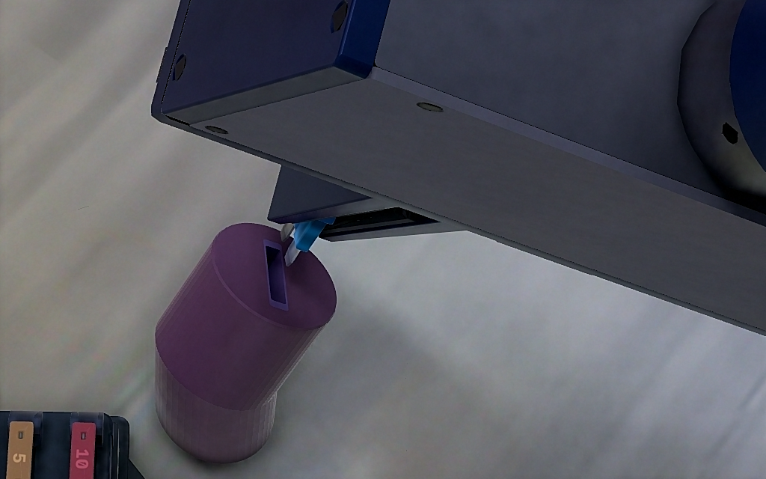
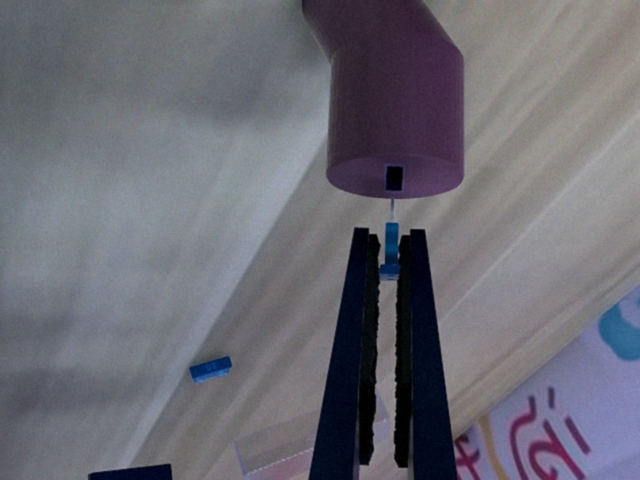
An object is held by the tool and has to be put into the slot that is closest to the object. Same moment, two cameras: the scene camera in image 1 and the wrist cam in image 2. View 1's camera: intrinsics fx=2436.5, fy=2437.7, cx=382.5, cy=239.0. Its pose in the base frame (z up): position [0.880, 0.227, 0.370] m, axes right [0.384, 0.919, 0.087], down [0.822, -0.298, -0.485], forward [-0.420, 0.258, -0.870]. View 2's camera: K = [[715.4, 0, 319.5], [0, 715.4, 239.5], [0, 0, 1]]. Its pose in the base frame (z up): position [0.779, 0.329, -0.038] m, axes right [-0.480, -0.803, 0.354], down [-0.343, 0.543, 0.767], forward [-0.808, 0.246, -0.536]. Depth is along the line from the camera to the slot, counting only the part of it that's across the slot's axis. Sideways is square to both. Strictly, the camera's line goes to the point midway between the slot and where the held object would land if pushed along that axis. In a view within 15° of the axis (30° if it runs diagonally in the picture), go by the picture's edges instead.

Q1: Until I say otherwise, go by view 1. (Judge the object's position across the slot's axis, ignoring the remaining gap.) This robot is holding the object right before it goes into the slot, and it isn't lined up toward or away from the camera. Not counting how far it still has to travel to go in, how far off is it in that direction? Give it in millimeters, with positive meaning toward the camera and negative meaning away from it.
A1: -4.2 mm
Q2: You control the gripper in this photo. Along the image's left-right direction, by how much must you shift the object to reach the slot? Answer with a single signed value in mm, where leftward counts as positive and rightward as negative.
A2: -1.8 mm
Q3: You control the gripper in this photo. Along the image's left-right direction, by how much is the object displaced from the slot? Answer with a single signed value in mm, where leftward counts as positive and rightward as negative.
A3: +1.8 mm
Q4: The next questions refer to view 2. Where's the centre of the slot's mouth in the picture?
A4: (394, 179)
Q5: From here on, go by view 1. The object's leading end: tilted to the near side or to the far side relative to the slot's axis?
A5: Near side
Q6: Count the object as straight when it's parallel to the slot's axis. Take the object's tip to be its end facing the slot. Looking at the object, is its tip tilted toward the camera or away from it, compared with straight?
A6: toward
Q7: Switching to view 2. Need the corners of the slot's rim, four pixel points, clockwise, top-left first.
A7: (385, 166), (403, 166), (401, 190), (386, 190)
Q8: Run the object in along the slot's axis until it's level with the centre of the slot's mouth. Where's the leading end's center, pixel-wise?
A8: (392, 184)
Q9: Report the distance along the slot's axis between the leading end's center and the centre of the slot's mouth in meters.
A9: 0.0044 m
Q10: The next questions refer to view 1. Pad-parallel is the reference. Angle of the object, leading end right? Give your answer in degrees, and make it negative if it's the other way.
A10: 0.0
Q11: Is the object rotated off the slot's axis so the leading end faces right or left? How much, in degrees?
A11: 2.5° right
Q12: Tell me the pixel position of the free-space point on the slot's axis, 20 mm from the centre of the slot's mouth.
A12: (316, 217)
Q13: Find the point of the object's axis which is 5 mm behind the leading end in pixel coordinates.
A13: (294, 234)
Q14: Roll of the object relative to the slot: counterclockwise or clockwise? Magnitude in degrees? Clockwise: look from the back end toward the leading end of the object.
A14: 0.6° clockwise
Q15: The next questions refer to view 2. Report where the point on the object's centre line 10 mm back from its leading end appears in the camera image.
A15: (391, 241)
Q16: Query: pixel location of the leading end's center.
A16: (392, 201)
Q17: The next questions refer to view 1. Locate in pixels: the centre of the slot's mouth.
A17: (275, 274)
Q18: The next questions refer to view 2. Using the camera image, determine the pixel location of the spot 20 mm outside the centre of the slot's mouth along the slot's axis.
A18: (392, 259)
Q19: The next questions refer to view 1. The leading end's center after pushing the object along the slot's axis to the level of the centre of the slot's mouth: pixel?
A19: (275, 261)
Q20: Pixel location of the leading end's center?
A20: (284, 249)
